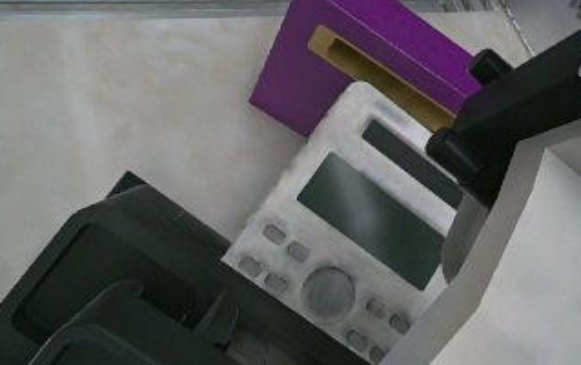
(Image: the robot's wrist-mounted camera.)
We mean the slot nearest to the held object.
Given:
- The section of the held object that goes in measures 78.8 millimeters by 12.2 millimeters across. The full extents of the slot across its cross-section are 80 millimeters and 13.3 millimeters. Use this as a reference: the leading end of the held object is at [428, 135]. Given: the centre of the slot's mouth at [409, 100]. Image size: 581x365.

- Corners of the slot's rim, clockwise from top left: [336, 36], [494, 144], [472, 155], [323, 55]
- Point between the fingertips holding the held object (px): [302, 317]
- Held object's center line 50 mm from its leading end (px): [360, 237]
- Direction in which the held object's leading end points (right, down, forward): [0.58, -0.79, 0.20]
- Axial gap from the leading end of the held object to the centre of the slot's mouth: 8.4 mm
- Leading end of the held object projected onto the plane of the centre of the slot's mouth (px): [433, 120]
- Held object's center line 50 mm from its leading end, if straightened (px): [394, 248]
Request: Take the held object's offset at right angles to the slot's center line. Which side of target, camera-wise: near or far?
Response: Far.
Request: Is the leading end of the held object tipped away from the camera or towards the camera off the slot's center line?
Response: Towards
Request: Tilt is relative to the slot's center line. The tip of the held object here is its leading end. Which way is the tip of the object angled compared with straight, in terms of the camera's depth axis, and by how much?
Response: Toward the camera, 18°
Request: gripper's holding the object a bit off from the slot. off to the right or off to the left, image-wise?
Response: to the right
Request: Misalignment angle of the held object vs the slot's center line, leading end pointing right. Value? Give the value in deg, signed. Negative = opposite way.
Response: 15
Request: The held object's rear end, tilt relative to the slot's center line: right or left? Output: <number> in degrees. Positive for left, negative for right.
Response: 15
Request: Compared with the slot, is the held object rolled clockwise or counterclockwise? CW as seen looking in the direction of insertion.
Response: Counterclockwise
